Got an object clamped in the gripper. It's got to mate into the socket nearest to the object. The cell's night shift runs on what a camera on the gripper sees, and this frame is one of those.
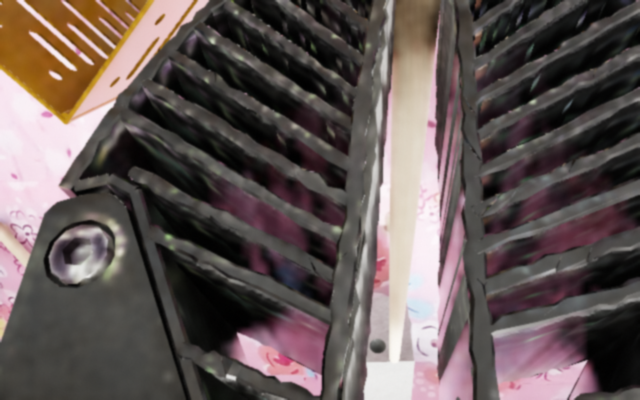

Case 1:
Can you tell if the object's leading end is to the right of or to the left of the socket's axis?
right
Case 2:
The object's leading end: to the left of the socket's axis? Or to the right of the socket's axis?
right
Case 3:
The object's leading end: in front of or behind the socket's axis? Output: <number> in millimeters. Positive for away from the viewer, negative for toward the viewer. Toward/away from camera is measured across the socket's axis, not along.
-7.6
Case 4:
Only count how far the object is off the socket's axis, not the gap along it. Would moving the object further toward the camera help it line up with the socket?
No
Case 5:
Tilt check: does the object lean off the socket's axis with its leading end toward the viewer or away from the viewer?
away
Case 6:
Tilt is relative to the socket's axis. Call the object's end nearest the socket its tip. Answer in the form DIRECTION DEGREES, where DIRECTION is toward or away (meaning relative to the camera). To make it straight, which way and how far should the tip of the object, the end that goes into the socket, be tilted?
toward 13
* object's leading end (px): (394, 358)
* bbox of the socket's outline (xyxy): [369, 338, 385, 353]
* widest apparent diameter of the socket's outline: 16 px
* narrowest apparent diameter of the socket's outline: 15 px
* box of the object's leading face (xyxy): [389, 353, 399, 364]
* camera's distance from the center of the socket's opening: 25.3 cm
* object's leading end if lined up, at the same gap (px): (377, 342)
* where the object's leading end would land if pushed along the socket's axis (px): (394, 362)
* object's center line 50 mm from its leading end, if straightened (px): (396, 292)
